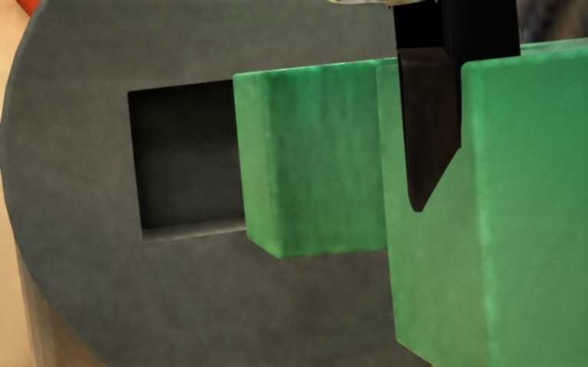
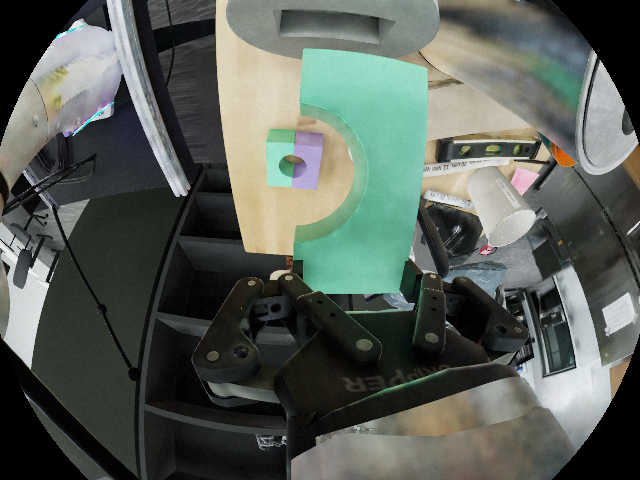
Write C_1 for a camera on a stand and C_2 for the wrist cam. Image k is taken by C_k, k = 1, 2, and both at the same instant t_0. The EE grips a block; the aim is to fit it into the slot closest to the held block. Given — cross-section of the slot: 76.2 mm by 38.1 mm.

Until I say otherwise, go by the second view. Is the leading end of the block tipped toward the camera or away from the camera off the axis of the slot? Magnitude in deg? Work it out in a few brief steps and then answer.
If it were straight, the block would be seen about 66° from end-on
It's seen about 65° from end-on
Its rear end leans 66 - 65 = 1° toward the camera, so its leading end points away from the camera
Answer: 1 degree away
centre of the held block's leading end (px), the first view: [398, 138]
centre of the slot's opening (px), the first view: [285, 149]
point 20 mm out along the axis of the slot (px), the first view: [303, 154]
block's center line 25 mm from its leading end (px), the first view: [433, 143]
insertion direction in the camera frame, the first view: [-0.22, -0.09, 0.97]
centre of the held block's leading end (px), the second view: [361, 65]
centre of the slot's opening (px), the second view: [332, 25]
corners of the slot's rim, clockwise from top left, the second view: [271, 9], [396, 21], [379, 44], [278, 36]
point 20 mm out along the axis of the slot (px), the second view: [331, 48]
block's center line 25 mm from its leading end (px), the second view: [360, 99]
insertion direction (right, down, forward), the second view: [0.05, -0.94, -0.34]
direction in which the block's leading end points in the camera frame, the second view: [0.05, -0.94, -0.33]
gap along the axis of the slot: 31.2 mm
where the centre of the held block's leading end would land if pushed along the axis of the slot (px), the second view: [362, 28]
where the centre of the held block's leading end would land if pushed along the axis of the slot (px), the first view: [361, 132]
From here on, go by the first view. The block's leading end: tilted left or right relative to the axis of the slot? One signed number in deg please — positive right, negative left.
0
